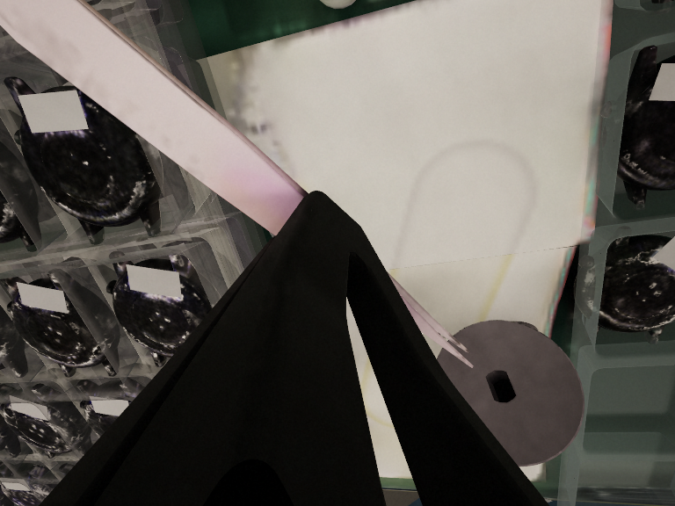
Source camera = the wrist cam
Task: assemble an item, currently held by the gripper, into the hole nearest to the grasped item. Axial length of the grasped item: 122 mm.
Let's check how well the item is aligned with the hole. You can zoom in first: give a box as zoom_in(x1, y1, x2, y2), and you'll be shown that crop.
zoom_in(420, 290, 550, 420)
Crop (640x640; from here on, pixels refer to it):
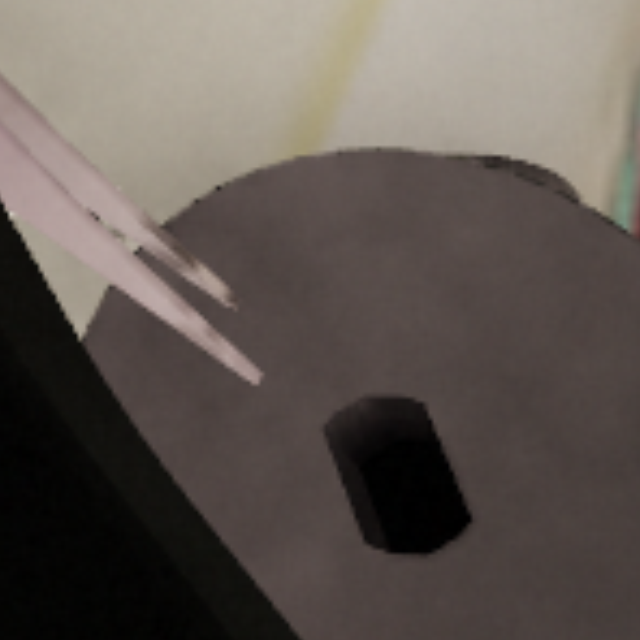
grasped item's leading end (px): (244, 338)
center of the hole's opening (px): (395, 473)
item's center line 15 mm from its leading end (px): (116, 237)
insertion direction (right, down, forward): [0.48, 0.44, 0.76]
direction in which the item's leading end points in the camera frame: [0.68, 0.54, 0.50]

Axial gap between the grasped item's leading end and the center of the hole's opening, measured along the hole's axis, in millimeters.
Can't tell exactly when looking along the axis: about 11 to 26 mm. A side view would settle it.
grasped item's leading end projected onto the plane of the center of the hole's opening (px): (289, 388)

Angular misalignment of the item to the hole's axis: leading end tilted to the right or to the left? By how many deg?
15° right

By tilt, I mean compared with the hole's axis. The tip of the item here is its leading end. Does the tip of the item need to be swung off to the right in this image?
No.

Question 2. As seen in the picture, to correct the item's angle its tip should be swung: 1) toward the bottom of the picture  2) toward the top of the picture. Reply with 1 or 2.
2

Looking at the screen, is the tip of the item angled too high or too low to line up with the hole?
Too low

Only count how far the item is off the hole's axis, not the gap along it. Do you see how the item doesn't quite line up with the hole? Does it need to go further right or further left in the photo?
It needs to go further right.

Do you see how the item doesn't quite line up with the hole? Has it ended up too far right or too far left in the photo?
It's ended up too far left.

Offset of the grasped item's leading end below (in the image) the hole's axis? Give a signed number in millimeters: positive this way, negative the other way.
-6.0

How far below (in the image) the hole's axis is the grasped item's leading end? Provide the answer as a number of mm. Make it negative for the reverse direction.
-6.0
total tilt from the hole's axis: 20°
